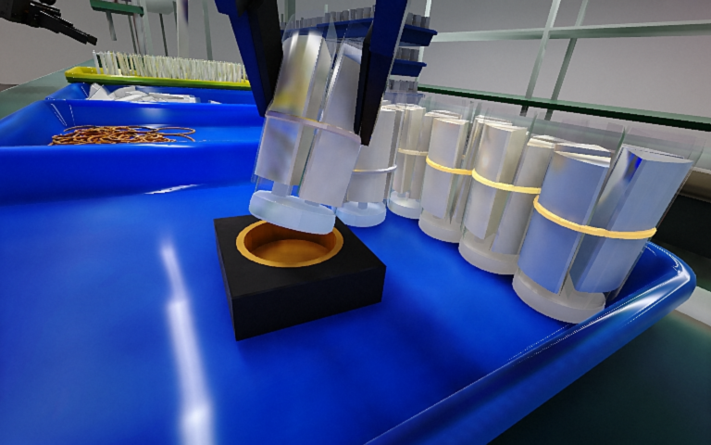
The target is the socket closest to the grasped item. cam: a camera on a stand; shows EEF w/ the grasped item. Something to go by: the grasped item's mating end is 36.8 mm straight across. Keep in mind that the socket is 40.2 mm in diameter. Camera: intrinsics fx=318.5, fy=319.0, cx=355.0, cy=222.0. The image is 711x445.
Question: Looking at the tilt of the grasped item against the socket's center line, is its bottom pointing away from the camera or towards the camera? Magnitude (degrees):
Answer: 17° towards

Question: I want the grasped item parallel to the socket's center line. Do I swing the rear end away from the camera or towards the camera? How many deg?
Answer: 17° towards

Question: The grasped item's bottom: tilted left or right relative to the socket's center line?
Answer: left

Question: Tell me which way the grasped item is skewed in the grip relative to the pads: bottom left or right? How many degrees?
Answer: 0°

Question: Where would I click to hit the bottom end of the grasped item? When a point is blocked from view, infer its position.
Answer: (290, 222)

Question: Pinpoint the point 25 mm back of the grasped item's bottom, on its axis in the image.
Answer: (306, 166)

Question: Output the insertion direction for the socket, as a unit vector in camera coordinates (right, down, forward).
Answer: [-0.09, 0.90, 0.43]

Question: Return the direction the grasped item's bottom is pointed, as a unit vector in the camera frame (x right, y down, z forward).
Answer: [-0.28, 0.96, 0.10]

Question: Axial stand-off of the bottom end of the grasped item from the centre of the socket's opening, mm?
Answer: 7.7 mm

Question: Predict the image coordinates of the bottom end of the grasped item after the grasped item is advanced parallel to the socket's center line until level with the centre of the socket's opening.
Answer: (290, 237)

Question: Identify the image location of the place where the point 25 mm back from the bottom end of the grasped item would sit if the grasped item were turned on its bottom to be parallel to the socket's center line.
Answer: (290, 165)
